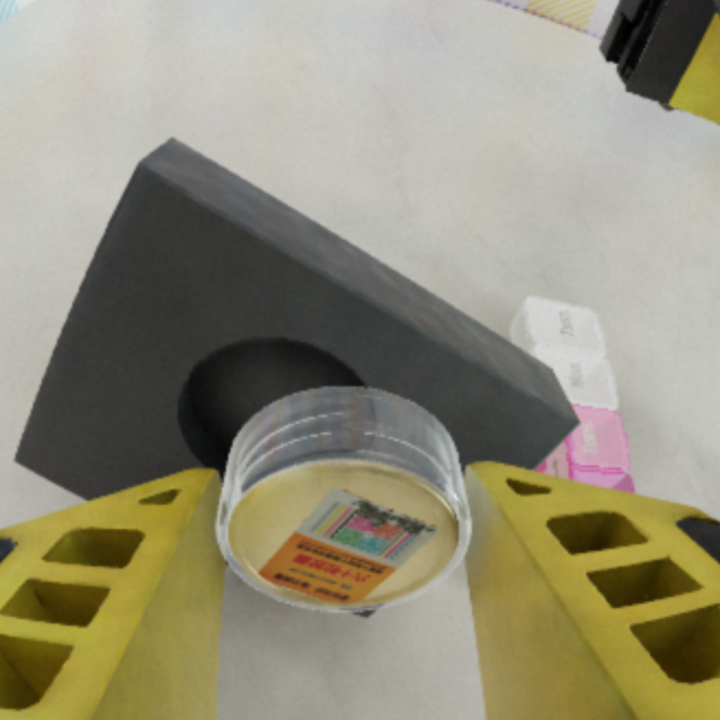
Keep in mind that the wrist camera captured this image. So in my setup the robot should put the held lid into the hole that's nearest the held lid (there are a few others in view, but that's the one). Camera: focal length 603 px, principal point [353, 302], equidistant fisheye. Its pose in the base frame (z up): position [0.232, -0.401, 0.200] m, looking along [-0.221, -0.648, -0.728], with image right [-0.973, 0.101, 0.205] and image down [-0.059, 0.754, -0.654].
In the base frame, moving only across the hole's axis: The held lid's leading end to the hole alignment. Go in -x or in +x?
+x

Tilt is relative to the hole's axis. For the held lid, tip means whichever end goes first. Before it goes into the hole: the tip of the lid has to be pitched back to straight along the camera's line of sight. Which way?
Away from the lens

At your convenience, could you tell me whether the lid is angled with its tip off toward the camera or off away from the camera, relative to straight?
Toward

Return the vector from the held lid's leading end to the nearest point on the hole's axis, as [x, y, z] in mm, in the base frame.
[12.4, 0.1, -5.5]

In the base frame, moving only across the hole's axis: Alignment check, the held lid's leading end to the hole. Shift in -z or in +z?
-z

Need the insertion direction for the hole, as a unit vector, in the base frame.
[-0.16, -0.92, -0.36]

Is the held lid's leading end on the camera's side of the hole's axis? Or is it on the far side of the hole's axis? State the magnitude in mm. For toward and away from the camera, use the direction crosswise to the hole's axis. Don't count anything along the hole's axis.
Camera's side, 4.5 mm

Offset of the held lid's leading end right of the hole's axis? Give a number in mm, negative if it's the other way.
+12.9

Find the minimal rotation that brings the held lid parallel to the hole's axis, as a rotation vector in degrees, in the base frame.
[2, 0, 0]

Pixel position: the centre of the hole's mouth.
[275, 424]

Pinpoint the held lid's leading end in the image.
[343, 477]

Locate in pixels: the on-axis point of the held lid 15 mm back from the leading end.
[343, 546]

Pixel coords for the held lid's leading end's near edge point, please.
[355, 385]

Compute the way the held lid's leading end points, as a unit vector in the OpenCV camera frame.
[-0.02, -0.47, 0.88]

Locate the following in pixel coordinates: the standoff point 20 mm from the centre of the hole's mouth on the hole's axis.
[265, 496]

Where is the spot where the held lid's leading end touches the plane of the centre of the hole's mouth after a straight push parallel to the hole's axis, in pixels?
[343, 411]

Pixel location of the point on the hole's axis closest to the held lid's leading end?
[266, 490]
